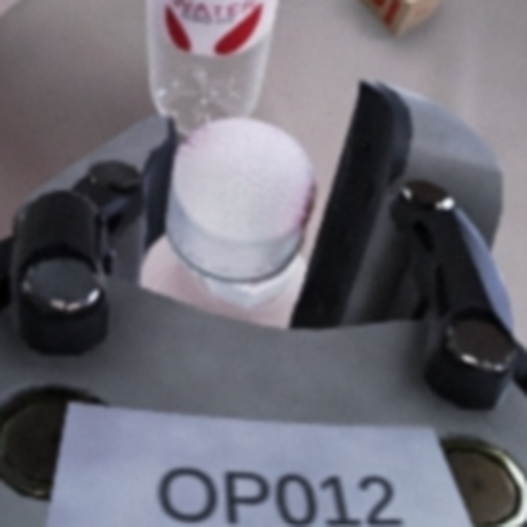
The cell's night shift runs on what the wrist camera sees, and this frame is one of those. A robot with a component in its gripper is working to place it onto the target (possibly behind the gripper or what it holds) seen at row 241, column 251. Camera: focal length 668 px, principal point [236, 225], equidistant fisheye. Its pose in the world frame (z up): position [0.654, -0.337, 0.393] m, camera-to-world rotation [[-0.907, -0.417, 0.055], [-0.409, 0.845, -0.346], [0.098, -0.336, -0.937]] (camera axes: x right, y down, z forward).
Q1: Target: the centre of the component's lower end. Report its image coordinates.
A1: [234, 219]
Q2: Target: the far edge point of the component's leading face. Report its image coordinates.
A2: [254, 163]
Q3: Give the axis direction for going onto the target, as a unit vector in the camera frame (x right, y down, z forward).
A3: [-0.10, 0.34, 0.94]
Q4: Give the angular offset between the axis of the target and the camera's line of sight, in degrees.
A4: 20°
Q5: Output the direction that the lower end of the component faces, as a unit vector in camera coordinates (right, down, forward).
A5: [-0.13, 0.46, 0.88]
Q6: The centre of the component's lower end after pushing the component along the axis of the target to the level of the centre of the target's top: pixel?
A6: [228, 244]
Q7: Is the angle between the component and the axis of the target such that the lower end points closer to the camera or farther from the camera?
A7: Closer
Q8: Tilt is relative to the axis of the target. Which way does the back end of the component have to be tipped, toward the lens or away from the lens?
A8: Toward the lens
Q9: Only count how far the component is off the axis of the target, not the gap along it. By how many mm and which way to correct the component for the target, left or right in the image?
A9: 6 mm right
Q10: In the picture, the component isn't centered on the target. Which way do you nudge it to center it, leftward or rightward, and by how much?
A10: Rightward, 6 mm
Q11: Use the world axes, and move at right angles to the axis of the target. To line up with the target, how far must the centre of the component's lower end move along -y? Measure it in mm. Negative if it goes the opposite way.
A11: +3
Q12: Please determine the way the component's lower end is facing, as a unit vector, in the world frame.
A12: [-0.02, 0.14, -0.99]
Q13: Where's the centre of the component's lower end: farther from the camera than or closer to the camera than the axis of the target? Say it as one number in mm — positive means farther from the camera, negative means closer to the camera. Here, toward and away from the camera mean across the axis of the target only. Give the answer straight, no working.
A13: -3
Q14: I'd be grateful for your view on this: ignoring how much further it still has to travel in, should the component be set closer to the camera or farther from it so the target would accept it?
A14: farther
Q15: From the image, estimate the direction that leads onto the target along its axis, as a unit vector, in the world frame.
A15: [0.00, 0.00, -1.00]
